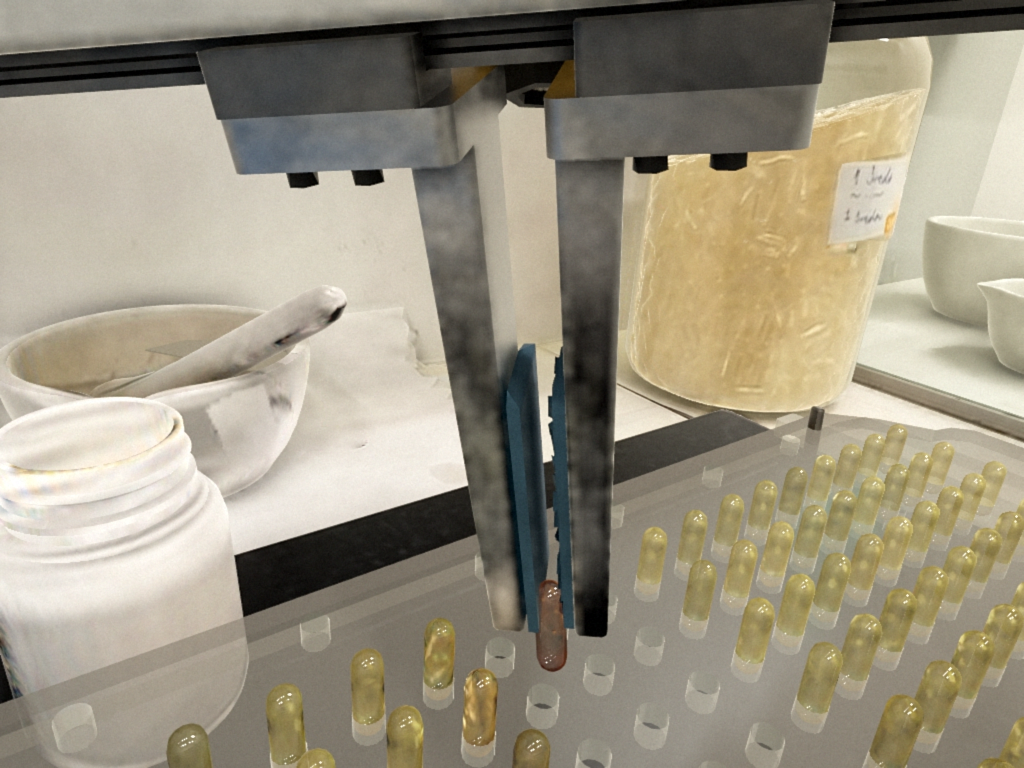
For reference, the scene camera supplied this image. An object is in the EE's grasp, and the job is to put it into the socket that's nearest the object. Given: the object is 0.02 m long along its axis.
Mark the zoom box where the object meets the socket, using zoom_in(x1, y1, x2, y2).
zoom_in(400, 548, 620, 768)
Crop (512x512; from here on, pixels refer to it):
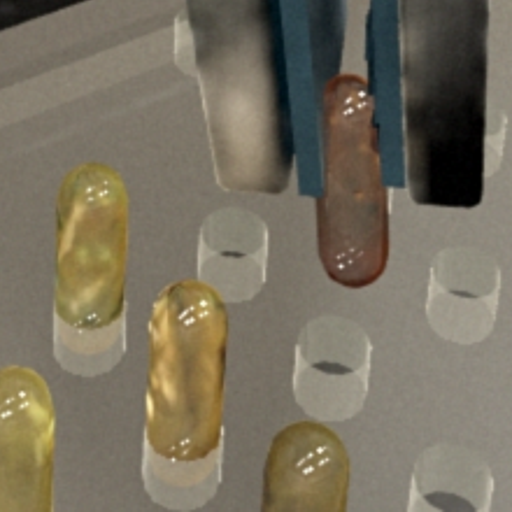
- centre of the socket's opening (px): [334, 344]
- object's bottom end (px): [355, 280]
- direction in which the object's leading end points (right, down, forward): [0.05, 0.96, 0.27]
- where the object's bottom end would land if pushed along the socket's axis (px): [349, 338]
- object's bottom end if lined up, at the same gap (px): [339, 286]

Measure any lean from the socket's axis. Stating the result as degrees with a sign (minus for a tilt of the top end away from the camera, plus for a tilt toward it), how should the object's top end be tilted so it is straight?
+6°

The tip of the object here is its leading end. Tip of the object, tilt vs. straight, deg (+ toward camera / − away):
6°

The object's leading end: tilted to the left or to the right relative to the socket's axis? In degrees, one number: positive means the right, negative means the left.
7

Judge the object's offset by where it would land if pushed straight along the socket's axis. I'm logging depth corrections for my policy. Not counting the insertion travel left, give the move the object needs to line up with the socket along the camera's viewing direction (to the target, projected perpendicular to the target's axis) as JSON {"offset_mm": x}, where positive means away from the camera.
{"offset_mm": -1}
